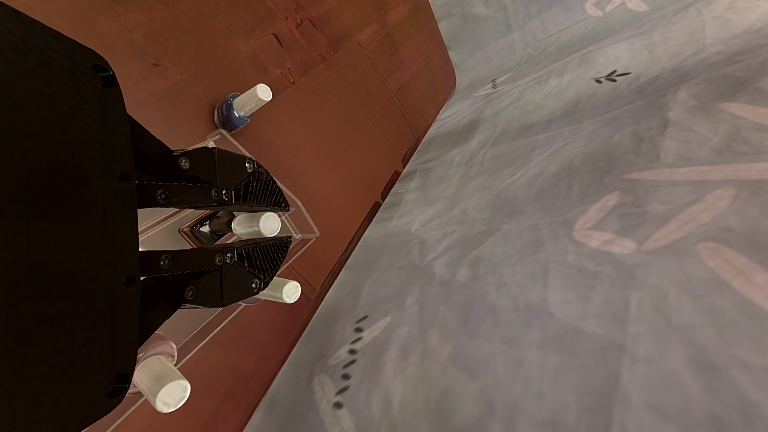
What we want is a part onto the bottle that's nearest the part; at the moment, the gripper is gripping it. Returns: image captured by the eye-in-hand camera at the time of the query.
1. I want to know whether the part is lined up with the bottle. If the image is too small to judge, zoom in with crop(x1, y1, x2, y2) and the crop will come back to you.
crop(200, 190, 300, 290)
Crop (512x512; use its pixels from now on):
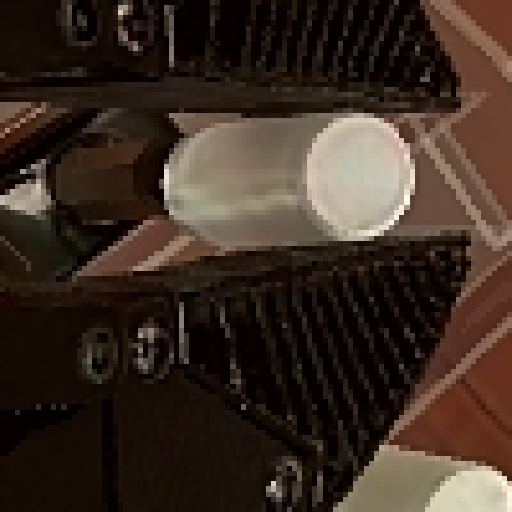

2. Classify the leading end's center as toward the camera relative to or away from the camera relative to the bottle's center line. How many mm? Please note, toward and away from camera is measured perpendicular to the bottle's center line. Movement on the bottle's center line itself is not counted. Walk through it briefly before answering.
Leading end at (224,185), bottle at (175,175)
Gap along the axis ≈ 22.8 mm
Pushed straight on, it lands at (151,191)
Its miss has a component of 25.6 px toward the camera
Scale that way ≈ 7.35 px/mm
Offset = 25.6 / 7.35 = 3.5 mm
So: Toward, 3.5 mm

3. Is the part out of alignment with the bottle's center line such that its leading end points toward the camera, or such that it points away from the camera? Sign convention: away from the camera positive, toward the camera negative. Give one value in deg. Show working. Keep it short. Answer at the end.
Leading end at (224,185)
30 mm back along its center line: (361,175)
If it were straight, that would be at (339,175)
The difference has a component of 21.6 px away from the camera
At about 7.95 px/mm, that's 21.6 / 7.95 = 2.7 mm
Its rear end leans asin(2.7 / 30) = 5° that way, so its leading end points toward the camera
So: -5

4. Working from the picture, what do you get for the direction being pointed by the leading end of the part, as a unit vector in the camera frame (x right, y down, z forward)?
[-0.83, 0.06, 0.56]

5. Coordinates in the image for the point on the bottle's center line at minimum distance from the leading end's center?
(249,168)
